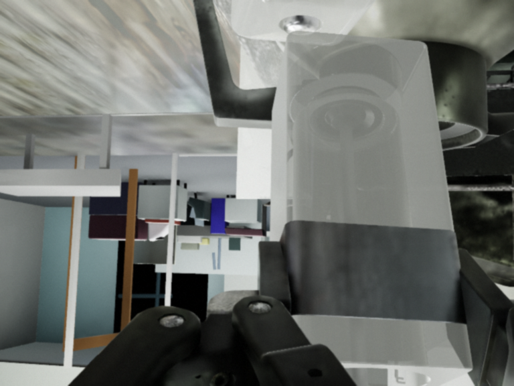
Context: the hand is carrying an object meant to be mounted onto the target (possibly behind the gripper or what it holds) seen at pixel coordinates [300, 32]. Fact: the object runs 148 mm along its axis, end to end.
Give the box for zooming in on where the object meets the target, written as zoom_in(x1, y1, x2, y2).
zoom_in(210, 0, 450, 240)
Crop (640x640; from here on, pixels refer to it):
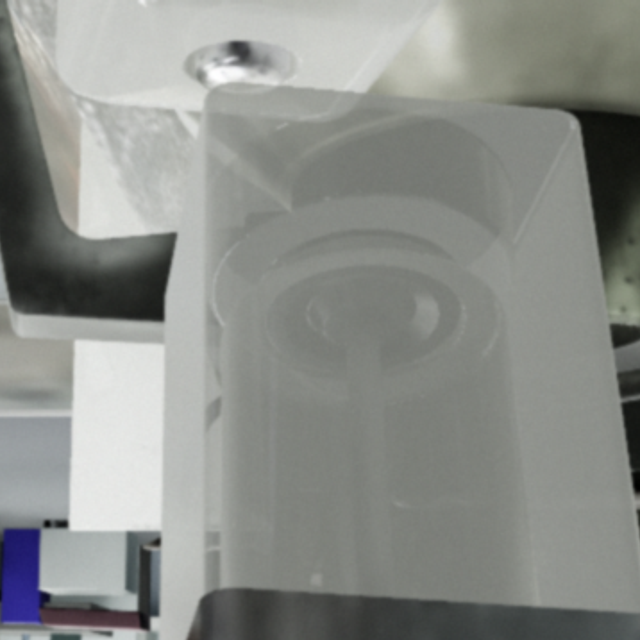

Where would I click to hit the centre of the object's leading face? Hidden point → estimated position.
(355, 214)

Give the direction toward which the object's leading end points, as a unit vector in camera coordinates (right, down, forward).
[0.03, -0.88, 0.47]

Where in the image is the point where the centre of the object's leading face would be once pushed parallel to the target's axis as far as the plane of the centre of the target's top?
(356, 85)

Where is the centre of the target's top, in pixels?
(241, 86)

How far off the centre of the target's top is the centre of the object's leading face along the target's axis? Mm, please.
18.2 mm

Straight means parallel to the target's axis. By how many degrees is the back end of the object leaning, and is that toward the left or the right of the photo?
2°, toward the right.

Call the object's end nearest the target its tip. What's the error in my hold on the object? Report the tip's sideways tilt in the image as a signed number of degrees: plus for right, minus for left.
-2°

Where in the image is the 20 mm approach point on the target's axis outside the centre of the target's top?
(238, 227)

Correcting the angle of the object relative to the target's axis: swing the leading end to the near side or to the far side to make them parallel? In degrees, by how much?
21° to the near side

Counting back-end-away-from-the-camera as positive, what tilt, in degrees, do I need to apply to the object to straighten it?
21 degrees

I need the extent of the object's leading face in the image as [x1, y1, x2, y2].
[162, 74, 587, 326]

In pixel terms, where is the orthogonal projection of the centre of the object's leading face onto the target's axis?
(239, 214)

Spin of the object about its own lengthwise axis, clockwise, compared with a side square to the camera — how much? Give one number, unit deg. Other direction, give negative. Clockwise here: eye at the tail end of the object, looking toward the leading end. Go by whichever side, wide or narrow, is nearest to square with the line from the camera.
15

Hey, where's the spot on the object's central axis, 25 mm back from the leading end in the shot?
(364, 369)
